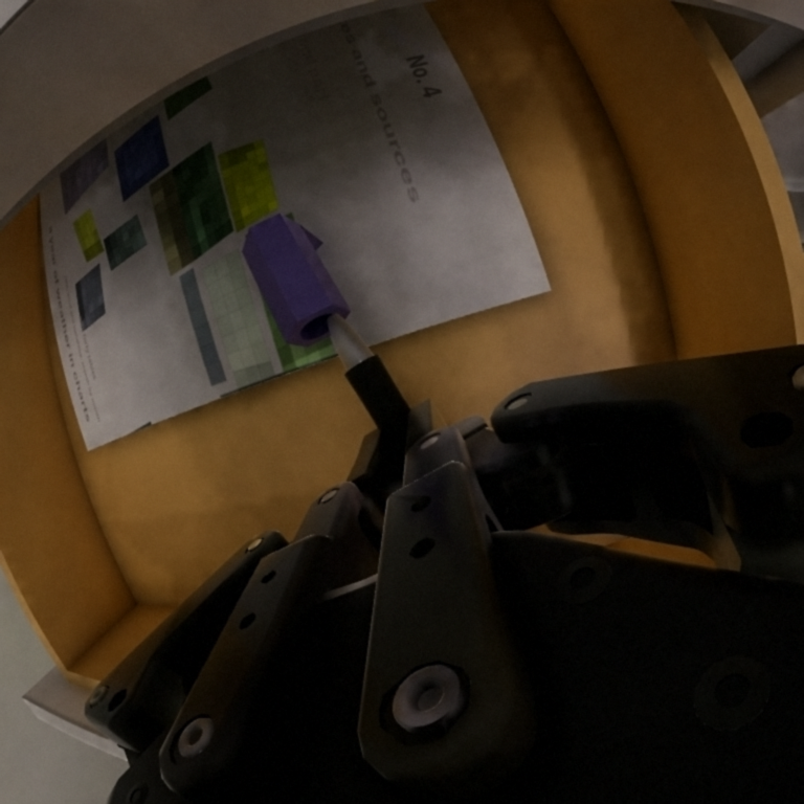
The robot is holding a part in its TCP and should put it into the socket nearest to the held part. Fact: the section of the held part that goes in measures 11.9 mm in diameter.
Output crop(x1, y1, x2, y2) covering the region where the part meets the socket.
crop(230, 200, 470, 440)
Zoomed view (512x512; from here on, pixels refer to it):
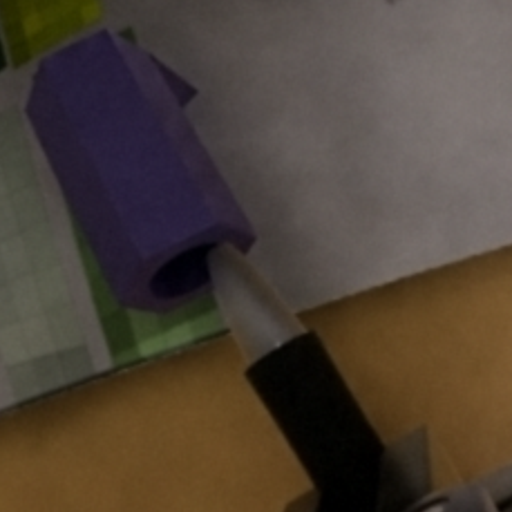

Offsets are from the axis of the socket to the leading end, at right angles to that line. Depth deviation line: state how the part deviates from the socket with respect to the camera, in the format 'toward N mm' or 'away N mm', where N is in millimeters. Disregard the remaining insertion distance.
toward 4.8 mm

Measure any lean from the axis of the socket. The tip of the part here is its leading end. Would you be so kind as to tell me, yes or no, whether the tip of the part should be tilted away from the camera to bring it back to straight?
Yes

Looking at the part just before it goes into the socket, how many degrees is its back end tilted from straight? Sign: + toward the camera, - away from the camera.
-14°

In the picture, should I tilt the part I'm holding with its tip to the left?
No

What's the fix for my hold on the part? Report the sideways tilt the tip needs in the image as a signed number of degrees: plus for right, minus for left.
2°
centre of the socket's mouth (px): (189, 271)
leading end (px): (216, 248)
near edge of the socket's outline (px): (178, 254)
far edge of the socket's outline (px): (198, 287)
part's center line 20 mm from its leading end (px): (290, 370)
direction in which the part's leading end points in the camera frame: [-0.52, -0.85, -0.05]
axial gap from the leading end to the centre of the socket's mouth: 1.3 mm
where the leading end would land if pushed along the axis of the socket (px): (212, 241)
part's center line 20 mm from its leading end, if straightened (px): (284, 366)
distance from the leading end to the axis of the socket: 7.0 mm
